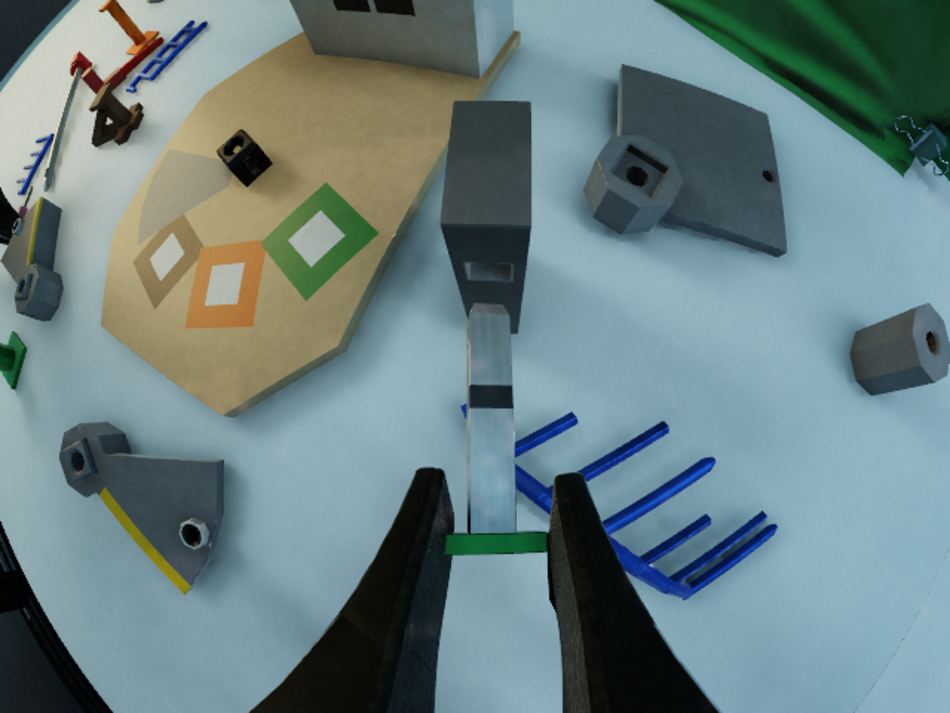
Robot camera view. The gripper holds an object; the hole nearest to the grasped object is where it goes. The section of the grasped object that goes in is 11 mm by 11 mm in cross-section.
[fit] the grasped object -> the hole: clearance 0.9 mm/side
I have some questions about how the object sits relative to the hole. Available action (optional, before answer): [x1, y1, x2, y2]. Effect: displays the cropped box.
[350, 190, 630, 470]
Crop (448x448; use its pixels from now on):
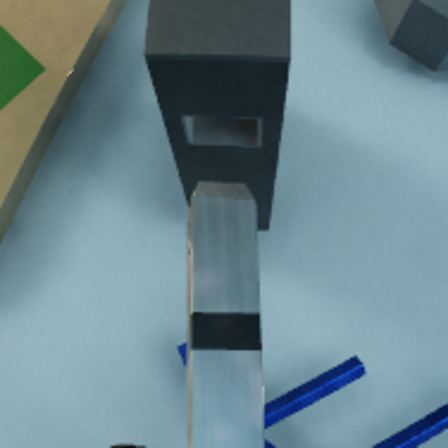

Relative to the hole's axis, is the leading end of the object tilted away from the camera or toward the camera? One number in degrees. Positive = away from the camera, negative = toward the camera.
11

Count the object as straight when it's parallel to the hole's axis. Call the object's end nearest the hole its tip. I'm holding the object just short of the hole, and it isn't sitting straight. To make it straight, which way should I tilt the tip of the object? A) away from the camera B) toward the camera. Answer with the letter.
B

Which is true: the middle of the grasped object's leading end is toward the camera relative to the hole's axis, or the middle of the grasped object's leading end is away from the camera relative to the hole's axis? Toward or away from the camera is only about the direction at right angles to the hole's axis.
Away

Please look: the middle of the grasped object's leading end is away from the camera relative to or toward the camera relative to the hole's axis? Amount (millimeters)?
2 mm away

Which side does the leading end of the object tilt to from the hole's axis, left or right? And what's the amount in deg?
4° left

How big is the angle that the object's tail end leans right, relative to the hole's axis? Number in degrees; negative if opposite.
4

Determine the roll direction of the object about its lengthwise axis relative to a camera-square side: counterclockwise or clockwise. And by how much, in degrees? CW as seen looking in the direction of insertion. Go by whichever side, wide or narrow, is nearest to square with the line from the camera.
6° clockwise

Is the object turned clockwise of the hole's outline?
Yes.

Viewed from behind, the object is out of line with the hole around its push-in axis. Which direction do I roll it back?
Counterclockwise
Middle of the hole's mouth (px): (223, 131)
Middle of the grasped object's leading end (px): (219, 192)
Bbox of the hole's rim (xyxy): [184, 116, 259, 146]
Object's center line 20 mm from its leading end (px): (222, 300)
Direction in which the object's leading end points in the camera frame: [-0.01, -0.93, 0.37]
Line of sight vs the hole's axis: 68°
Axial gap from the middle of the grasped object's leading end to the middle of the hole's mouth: 11 mm
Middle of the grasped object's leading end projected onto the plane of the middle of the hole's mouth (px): (222, 137)
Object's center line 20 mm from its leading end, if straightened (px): (213, 305)
